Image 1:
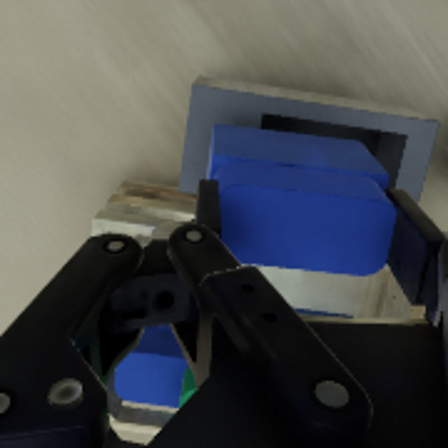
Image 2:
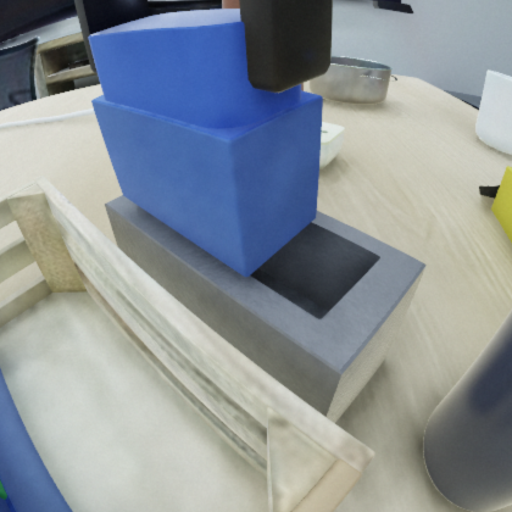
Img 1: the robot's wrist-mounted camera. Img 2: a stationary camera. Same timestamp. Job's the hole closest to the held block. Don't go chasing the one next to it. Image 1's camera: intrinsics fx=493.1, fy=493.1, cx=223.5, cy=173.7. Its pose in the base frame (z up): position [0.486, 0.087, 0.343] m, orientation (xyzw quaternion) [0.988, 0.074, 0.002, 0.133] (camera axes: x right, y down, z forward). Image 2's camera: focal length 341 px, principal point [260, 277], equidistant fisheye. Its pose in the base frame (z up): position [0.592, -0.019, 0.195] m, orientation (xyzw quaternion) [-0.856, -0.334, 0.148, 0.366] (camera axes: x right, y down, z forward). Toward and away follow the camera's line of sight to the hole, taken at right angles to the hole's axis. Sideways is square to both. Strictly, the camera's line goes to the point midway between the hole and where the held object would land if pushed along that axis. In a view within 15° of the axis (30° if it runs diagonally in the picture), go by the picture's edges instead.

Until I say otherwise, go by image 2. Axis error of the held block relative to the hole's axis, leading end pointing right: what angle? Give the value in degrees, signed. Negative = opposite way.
3

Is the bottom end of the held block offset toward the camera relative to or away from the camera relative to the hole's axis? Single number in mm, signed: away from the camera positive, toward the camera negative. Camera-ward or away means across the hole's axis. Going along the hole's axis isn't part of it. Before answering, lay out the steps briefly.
Image 2: leading end at [208, 202], hole at [265, 236]
Image 1: leading end at [281, 166], hole at [328, 159]
Let g be the gap along the axis, d the offset away from image 2's camera, and s the offset to the right in image 2
s ≈ -17.2 mm
In image 2 it looks 11.0 mm out along the axis: 0.8 g + 0.59 d + 0.06 s = 11.0
In image 1 it looks -9.7 mm out along the axis: 0.3 g - 0.95 d + 0.01 s = -9.7
Solving: g = 6.2 mm, d = 12.0 mm
Answer: 12.0

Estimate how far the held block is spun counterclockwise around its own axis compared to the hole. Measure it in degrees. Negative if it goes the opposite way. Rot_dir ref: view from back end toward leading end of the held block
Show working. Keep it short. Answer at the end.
Across its leading end, its midline runs from [171, 228] to [241, 180]
Matched to the hole, that would run from [171, 227] to [242, 181]
So it's rolled about 1° counterclockwise
Answer: 1

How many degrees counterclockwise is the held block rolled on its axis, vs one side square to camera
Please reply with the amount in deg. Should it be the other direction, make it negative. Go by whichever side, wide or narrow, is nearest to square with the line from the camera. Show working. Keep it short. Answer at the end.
Across its leading end, its midline runs from [171, 228] to [241, 180]
Square to the camera, that would run from [162, 212] to [255, 193]
So it's rolled about 35° counterclockwise
Answer: 35

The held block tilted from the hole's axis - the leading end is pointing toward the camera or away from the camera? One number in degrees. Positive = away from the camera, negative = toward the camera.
6

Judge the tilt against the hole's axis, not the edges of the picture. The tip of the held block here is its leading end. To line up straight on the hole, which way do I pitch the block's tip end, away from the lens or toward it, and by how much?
Toward the lens, 6°

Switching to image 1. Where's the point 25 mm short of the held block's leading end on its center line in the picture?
[289, 190]

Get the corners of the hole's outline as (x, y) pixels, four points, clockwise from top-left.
[262, 112], [408, 134], [390, 204], [250, 183]

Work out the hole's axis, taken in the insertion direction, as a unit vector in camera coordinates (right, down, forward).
[0.01, -0.26, 0.96]

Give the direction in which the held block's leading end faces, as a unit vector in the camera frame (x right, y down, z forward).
[-0.01, -0.38, 0.93]

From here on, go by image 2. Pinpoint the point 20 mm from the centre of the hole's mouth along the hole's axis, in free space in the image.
[265, 177]

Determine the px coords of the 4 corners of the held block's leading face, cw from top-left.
[122, 194], [186, 156], [317, 216], [246, 278]

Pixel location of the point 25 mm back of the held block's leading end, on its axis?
[196, 133]

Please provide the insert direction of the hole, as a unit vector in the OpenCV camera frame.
[0.01, 0.73, 0.69]

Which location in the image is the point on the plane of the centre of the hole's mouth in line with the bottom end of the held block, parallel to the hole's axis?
[210, 218]

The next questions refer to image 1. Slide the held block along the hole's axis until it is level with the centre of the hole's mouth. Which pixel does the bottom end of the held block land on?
[280, 163]
